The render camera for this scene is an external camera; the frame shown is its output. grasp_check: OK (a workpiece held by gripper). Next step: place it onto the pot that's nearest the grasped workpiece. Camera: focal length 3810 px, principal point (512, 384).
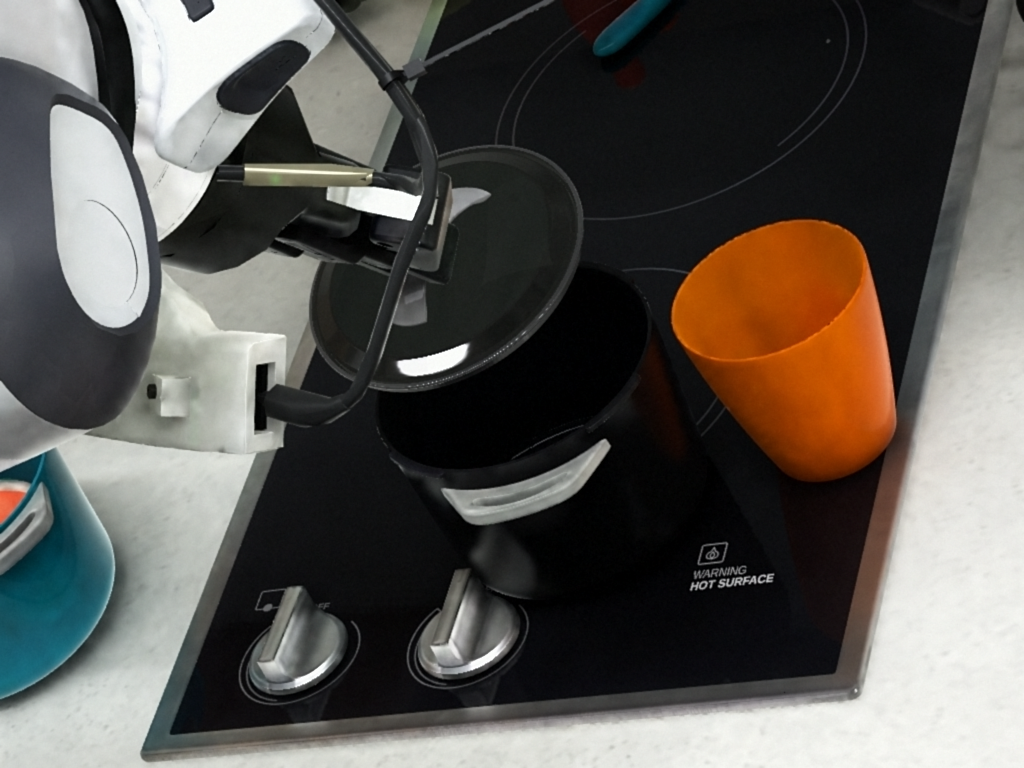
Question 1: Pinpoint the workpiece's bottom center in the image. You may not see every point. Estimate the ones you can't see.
(449, 271)
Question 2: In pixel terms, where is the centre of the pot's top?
(511, 365)
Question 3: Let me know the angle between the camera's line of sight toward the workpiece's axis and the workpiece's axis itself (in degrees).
48°
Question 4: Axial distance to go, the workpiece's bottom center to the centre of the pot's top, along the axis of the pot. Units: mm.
54.5 mm
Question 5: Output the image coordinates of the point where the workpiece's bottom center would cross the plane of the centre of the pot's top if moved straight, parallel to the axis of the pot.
(503, 376)
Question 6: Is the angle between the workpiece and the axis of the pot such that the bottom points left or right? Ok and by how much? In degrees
Right, 6°
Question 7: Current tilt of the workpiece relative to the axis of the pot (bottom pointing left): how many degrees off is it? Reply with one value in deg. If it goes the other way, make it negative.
-6
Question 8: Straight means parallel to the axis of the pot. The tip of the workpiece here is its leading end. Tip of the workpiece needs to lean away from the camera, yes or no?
No
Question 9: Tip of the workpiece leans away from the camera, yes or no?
Yes
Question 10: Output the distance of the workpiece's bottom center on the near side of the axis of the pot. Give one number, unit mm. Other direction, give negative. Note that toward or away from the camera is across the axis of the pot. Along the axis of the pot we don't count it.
4.0
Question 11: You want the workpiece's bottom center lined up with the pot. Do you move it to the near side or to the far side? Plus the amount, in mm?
Far side, 4.0 mm
